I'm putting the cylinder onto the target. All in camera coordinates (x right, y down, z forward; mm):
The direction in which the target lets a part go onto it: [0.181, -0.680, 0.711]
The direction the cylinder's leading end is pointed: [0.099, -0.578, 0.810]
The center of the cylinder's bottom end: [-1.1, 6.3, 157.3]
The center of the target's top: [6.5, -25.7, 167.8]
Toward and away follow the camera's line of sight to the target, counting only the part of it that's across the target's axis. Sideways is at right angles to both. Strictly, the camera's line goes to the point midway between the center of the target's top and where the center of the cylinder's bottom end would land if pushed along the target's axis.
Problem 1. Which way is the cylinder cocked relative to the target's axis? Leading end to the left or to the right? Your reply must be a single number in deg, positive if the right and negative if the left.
-3.0

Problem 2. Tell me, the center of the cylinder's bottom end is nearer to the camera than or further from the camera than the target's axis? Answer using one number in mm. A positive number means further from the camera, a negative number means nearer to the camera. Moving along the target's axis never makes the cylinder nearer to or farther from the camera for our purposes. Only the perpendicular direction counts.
16

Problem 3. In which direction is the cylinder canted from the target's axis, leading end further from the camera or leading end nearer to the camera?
further
